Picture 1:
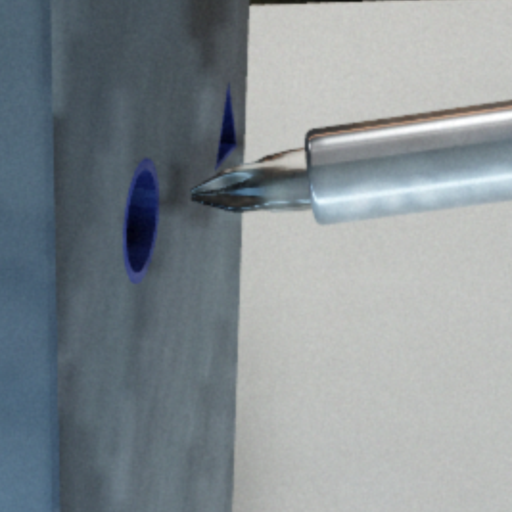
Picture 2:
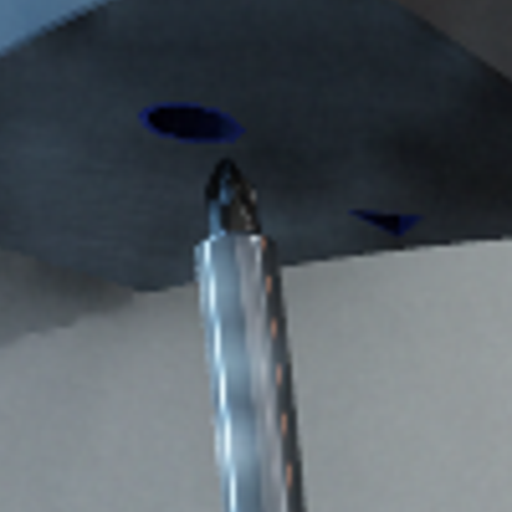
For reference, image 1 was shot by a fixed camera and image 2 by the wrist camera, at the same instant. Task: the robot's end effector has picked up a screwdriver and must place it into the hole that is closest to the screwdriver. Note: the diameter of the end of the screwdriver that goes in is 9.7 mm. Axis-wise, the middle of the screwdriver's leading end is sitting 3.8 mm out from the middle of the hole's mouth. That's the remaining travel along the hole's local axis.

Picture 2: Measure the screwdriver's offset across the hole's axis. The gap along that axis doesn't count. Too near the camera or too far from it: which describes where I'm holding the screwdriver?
Too far from it.

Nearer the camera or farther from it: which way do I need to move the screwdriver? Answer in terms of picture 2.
Nearer the camera.

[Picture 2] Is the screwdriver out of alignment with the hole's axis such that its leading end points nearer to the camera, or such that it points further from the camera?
further

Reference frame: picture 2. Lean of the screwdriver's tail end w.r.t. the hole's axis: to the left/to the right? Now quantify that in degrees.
14 deg right

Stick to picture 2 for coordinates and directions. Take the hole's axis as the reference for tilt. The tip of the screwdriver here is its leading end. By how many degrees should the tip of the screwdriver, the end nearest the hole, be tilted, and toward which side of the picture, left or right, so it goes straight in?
14° to the right
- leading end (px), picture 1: [191, 195]
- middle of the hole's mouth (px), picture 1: [141, 221]
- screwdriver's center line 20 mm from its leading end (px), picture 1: [390, 167]
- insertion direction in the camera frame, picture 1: [-0.95, -0.13, 0.29]
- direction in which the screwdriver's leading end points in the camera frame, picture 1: [-0.97, 0.10, 0.22]
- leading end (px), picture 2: [225, 159]
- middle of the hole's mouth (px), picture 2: [191, 123]
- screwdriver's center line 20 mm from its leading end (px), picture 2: [242, 300]
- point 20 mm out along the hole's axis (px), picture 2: [167, 263]
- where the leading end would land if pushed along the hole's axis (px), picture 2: [229, 134]
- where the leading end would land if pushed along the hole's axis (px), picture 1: [155, 191]

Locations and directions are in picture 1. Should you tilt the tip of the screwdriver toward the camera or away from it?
away

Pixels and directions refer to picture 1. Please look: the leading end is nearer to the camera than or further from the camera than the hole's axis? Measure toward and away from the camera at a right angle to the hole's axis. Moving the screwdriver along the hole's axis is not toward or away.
further

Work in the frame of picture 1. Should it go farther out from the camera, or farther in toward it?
Farther in toward the camera, 3.9 mm.
